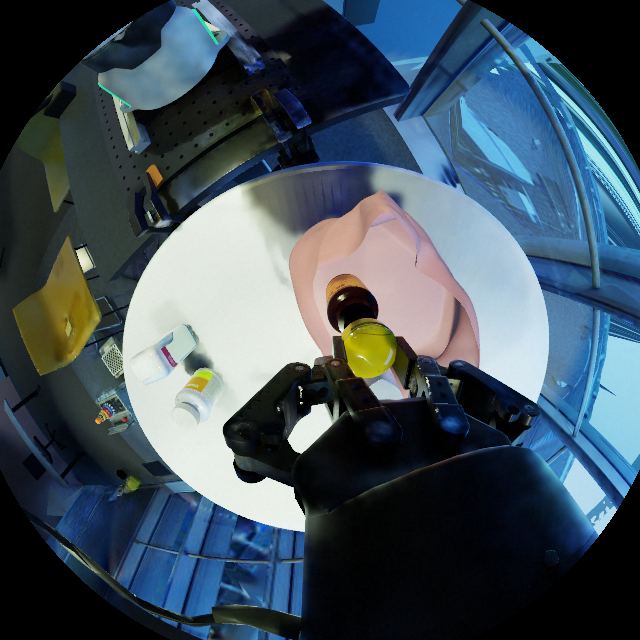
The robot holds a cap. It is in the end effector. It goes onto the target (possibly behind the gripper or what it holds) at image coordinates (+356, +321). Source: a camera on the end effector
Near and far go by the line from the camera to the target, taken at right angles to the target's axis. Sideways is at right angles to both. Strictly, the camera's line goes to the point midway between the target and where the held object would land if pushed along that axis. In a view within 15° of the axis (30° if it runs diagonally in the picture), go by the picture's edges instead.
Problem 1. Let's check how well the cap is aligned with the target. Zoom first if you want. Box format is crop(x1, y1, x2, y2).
crop(320, 280, 440, 400)
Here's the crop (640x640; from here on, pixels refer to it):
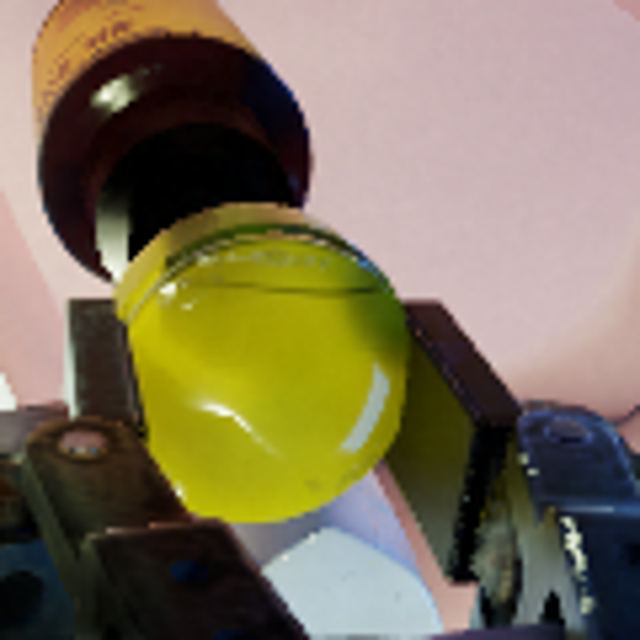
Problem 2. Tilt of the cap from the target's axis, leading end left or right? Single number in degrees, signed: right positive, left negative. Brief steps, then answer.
Leading end at [245, 347]
10 mm back along its center line: [259, 375]
If it were straight, that would be at [257, 380]
The difference has a component of 3.6 px right
At about 7.81 px/mm, that's 3.6 / 7.81 = 0.5 mm
Its back end leans asin(0.5 / 10) = 3° that way, so its leading end points left
Final answer: -3
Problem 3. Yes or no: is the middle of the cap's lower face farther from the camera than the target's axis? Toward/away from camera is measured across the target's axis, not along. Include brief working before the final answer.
Leading end at [245, 347], target at [196, 220]
Gap along the axis ≈ 32.5 mm
Pushed straight on, it lands at [211, 258]
Its miss has a component of 40.3 px farther from the camera
Scale that way ≈ 5.89 px/mm
Offset = 40.3 / 5.89 = 6.8 mm
Final answer: Yes
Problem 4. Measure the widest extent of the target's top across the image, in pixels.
204
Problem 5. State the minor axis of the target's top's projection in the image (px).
188
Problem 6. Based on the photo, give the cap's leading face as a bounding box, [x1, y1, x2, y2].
[97, 204, 387, 478]
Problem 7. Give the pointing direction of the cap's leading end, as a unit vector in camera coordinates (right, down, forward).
[-0.01, -0.27, 0.96]
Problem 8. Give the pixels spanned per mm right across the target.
6.4
